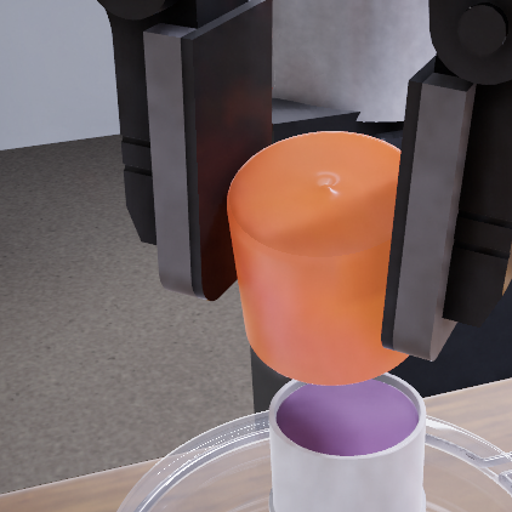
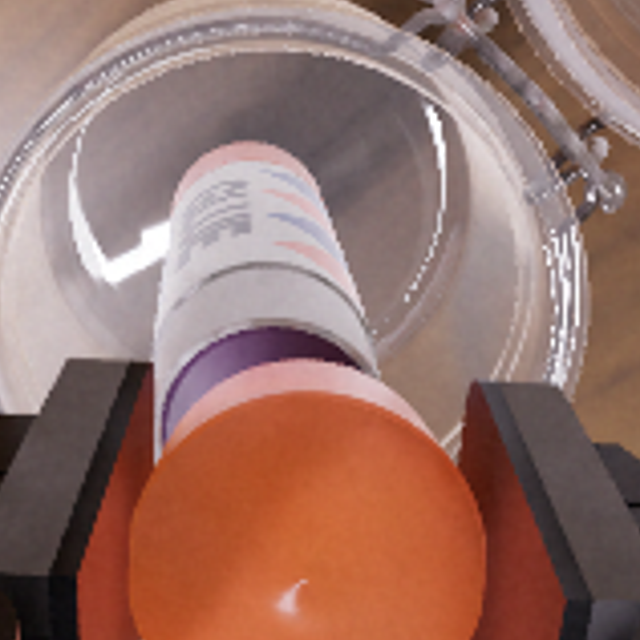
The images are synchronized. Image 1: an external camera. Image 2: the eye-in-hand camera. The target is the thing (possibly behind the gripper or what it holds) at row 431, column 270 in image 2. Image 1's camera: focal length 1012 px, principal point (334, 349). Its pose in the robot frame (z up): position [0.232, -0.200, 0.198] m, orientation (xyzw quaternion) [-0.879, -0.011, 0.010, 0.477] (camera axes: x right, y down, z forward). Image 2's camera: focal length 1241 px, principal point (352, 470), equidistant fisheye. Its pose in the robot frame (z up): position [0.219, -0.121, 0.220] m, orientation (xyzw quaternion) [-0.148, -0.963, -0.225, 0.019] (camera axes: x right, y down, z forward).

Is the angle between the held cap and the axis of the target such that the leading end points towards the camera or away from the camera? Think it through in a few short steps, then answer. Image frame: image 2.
If it were straight, the held cap would be seen about 27° from end-on
It's seen about 12° from end-on
Its tail end leans 27 - 12 = 15° towards the camera, so its leading end points away from the camera
Answer: away

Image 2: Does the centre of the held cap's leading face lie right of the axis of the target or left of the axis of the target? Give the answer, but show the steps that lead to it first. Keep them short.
Leading end at (301, 507), target at (270, 431)
Gap along the axis ≈ 16.6 mm
Pushed straight on, it lands at (290, 434)
Its miss has a component of 19.3 px right
Scale that way ≈ 9.65 px/mm
Offset = 19.3 / 9.65 = 2.0 mm
Answer: right

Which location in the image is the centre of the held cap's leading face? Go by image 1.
(335, 316)

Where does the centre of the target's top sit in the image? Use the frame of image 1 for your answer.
(347, 409)

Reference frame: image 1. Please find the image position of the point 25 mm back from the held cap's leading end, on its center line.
(325, 186)

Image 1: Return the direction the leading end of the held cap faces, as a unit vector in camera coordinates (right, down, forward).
[0.05, 0.66, 0.75]

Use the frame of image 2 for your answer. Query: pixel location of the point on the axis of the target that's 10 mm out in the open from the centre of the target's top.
(275, 473)

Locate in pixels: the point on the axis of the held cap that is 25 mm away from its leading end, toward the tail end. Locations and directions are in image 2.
(307, 577)

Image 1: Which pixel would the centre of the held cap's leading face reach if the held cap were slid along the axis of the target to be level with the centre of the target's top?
(336, 405)
